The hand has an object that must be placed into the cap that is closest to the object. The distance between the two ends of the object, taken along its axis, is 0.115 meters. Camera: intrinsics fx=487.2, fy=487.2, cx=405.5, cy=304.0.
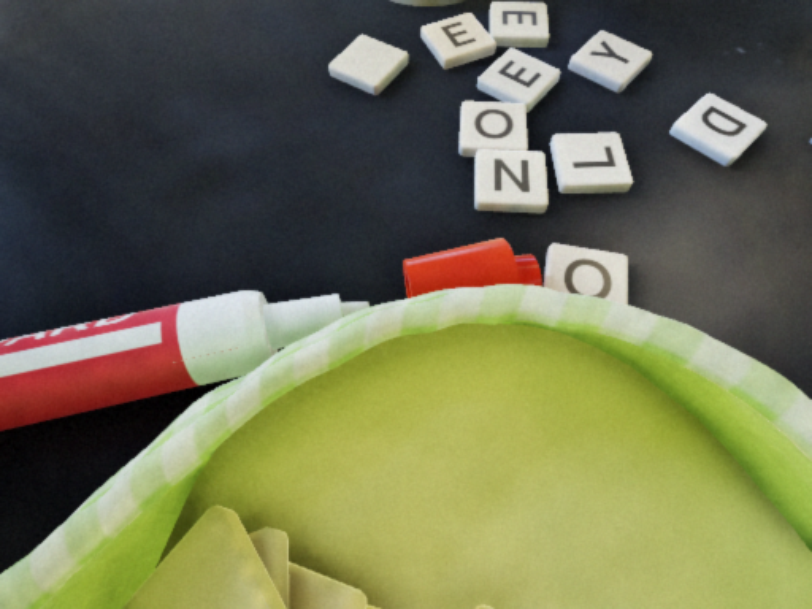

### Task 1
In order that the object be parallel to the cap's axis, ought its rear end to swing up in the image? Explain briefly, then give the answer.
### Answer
Leading end at (369, 305)
50 mm back along its center line: (135, 356)
If it were straight, that would be at (140, 345)
The difference has a component of 10.1 px down in the image
At about 4.71 px/mm, that's 10.1 / 4.71 = 2.1 mm
Its rear end leans asin(2.1 / 50) = 2° that way, so its leading end points up in the image
Final answer: yes

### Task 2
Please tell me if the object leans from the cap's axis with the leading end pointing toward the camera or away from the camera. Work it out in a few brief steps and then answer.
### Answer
Leading end at (369, 305)
50 mm back along its center line: (135, 356)
If it were straight, that would be at (140, 345)
The difference has a component of 8.3 px toward the camera
At about 2.34 px/mm, that's 8.3 / 2.34 = 3.5 mm
Its rear end leans asin(3.5 / 50) = 4° that way, so its leading end points away from the camera
Final answer: away

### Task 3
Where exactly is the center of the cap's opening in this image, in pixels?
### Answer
(409, 296)

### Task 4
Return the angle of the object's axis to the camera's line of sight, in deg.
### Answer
87 degrees

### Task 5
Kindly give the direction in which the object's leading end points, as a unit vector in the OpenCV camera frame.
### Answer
[0.97, -0.21, 0.13]

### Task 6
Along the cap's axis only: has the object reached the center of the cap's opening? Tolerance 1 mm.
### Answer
no

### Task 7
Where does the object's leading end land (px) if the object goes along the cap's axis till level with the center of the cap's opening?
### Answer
(409, 298)
